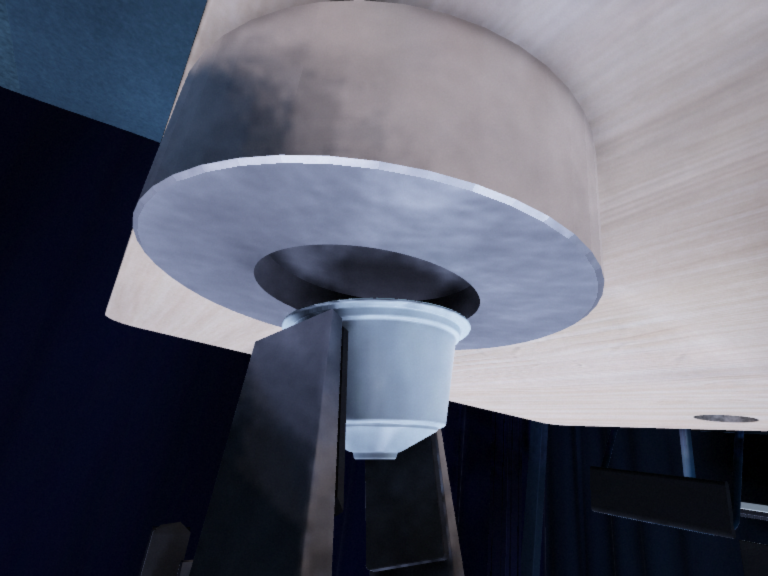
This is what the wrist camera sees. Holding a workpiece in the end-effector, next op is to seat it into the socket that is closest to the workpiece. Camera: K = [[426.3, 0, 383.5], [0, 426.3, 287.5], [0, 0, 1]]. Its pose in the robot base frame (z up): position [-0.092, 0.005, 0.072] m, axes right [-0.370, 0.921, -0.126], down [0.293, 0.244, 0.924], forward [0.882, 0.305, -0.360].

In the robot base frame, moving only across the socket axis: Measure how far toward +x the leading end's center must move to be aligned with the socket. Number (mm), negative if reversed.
-11.5

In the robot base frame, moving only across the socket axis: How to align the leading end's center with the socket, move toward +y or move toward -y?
-y

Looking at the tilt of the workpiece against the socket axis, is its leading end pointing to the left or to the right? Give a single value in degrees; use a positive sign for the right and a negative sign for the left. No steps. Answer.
-7

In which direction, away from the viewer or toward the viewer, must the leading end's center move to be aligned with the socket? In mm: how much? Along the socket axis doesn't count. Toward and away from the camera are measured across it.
toward, 13.3 mm

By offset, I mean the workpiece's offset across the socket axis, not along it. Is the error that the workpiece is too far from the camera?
Yes

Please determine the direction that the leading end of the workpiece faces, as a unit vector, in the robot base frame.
[0.06, -0.11, -0.99]

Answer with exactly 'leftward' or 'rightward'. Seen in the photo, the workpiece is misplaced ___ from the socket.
rightward

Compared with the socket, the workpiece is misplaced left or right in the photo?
Right

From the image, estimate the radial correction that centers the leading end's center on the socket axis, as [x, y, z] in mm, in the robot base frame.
[-11.5, -7.9, 0.0]

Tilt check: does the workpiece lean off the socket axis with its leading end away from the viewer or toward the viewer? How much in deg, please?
away, 1°
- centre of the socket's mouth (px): (366, 296)
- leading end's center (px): (376, 326)
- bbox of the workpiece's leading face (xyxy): [282, 293, 469, 348]
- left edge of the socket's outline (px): (256, 280)
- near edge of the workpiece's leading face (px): (382, 293)
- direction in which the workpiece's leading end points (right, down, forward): [0.00, -0.93, 0.37]
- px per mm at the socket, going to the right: 3.7
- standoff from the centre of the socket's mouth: 4.1 mm
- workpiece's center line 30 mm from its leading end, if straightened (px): (361, 433)
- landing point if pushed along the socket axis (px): (378, 313)
